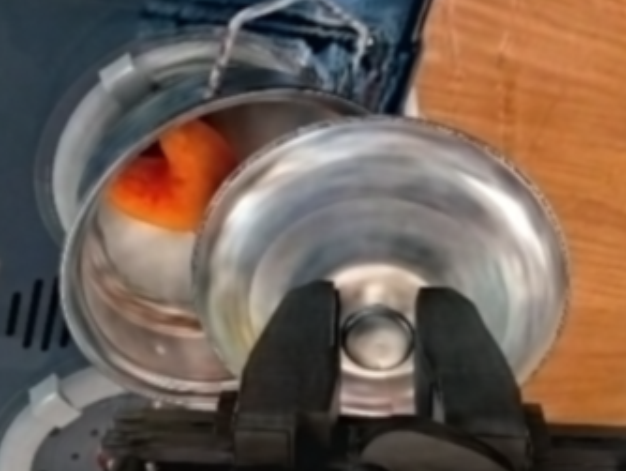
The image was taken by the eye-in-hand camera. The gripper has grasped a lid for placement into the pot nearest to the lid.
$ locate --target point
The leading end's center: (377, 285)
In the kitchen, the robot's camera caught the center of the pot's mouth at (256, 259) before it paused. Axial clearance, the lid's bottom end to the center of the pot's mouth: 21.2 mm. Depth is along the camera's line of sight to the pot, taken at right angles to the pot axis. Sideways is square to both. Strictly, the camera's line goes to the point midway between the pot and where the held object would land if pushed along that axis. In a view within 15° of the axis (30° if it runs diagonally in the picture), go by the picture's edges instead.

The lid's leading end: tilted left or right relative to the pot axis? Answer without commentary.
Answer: Right

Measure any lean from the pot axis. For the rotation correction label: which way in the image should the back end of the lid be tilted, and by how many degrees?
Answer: Right, 20°

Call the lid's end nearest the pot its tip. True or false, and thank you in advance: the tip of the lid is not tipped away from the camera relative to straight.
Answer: False
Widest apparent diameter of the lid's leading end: 377 px
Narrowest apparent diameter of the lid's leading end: 318 px
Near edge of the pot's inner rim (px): (169, 124)
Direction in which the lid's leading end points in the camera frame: [0.08, -0.37, 0.92]
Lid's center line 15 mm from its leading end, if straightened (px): (404, 324)
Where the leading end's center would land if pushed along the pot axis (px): (345, 238)
